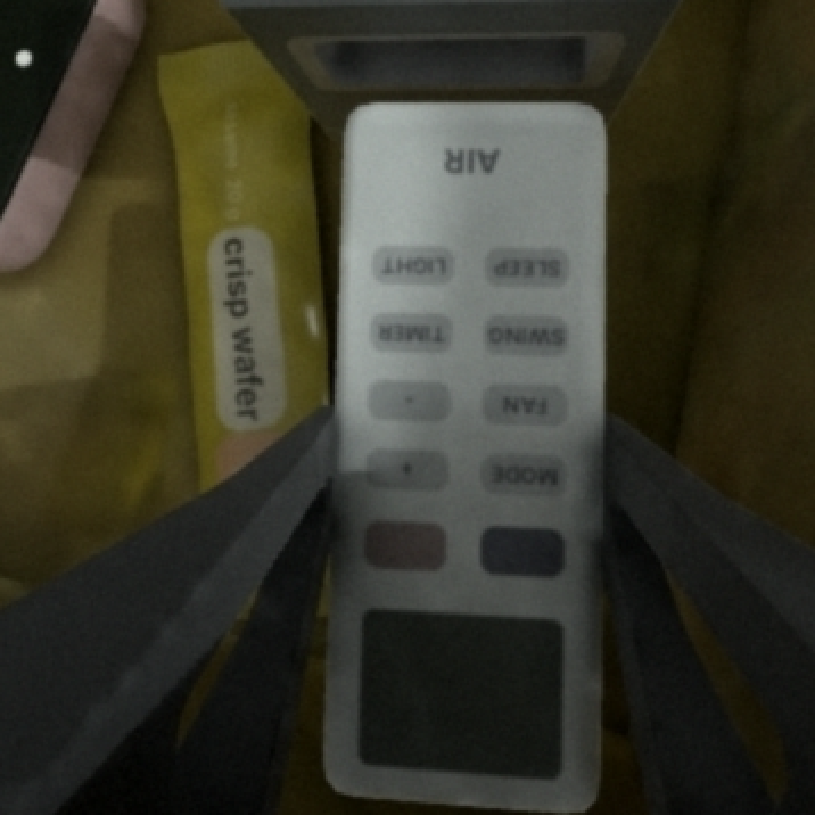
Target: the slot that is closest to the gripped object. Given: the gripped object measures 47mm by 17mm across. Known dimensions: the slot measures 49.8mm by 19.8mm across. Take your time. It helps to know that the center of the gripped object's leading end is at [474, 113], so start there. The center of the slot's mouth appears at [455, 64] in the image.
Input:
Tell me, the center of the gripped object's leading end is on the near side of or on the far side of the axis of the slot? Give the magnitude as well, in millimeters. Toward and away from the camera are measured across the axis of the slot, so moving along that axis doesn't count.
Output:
2.7 mm to the far side
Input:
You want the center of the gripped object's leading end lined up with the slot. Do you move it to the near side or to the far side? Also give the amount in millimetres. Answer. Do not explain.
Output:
2.7 mm to the near side
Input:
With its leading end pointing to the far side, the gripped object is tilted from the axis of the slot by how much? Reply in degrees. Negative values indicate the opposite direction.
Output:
-0.6
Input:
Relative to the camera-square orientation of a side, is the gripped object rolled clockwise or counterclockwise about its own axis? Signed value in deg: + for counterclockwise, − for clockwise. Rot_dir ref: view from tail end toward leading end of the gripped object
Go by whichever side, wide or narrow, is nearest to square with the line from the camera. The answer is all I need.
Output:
1.2
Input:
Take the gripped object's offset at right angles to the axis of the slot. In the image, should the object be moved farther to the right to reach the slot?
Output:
No
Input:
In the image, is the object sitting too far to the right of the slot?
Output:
Yes
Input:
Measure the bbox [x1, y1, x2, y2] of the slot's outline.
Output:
[308, 36, 601, 87]
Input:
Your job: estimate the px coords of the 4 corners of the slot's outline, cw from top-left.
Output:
[308, 41], [601, 36], [583, 84], [337, 87]
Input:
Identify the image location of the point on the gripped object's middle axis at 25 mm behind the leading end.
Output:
[471, 245]
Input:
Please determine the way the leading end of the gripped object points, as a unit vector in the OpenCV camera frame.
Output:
[0.02, -1.00, 0.06]
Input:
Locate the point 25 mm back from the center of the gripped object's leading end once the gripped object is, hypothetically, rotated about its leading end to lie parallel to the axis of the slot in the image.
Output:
[471, 244]
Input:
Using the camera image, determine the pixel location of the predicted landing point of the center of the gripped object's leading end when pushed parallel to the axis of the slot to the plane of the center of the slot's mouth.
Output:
[475, 71]
